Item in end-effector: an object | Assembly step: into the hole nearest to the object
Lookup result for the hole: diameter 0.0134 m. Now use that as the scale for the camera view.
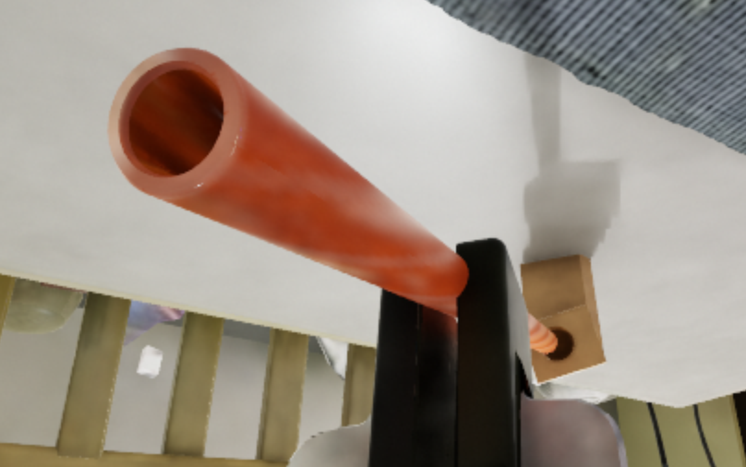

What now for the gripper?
Move the object 3.7 mm to the right. Then slide it straight in.
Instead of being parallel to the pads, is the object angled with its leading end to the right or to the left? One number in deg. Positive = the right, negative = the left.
+0.7
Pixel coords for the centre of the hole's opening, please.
[556, 343]
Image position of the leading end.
[546, 342]
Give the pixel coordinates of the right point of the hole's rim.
[573, 343]
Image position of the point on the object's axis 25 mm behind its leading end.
[539, 338]
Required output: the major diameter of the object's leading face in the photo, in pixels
22
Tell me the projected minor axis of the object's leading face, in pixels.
22
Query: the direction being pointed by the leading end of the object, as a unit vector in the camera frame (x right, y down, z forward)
[0.24, 0.10, 0.97]
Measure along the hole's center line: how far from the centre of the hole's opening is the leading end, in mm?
Can't tell exactly when looking along the axis: about 0 to 8 mm. A side view would settle it.
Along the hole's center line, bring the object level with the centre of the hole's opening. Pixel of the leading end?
[546, 342]
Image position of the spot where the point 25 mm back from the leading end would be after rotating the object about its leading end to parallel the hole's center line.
[541, 338]
